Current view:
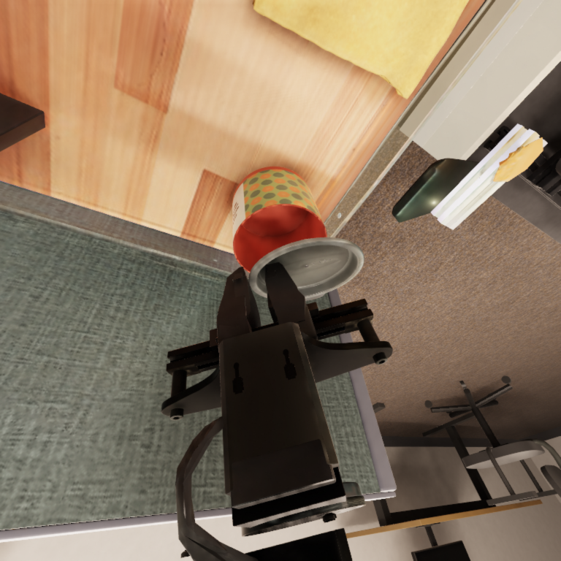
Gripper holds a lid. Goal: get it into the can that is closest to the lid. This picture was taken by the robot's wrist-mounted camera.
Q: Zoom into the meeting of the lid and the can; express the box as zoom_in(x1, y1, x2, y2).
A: zoom_in(190, 140, 400, 350)
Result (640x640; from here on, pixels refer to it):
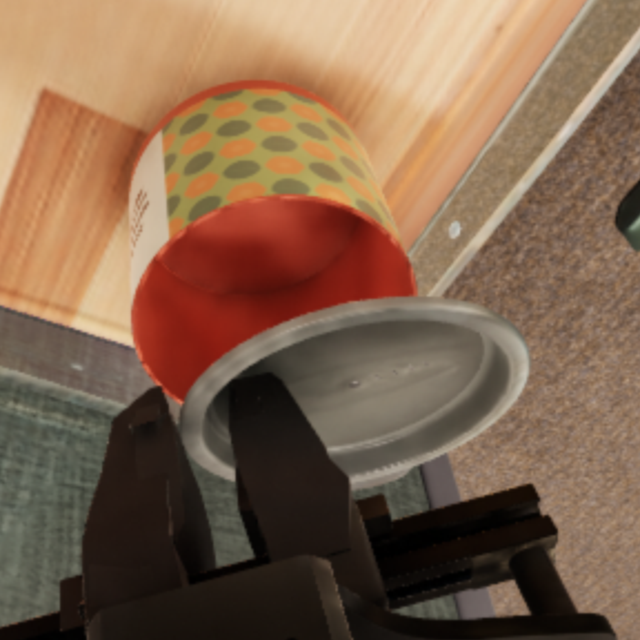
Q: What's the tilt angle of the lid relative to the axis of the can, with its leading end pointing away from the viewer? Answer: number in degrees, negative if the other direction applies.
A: -16
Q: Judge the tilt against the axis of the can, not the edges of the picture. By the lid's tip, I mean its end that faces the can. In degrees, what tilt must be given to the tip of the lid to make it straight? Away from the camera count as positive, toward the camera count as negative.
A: +16°
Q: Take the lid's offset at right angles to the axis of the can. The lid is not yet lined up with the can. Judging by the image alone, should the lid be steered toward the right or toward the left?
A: Toward the left
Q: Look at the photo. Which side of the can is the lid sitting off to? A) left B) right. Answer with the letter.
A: B
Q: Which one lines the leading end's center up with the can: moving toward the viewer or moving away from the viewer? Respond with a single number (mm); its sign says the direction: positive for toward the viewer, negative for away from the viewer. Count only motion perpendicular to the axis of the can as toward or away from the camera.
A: -5
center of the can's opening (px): x=276, y=324
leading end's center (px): x=348, y=382
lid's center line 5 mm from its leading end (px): x=353, y=405
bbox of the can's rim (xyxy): [136, 201, 412, 422]
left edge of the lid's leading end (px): x=207, y=414
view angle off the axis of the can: 39°
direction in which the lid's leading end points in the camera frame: [-0.17, -0.87, 0.46]
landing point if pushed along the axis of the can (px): x=323, y=292
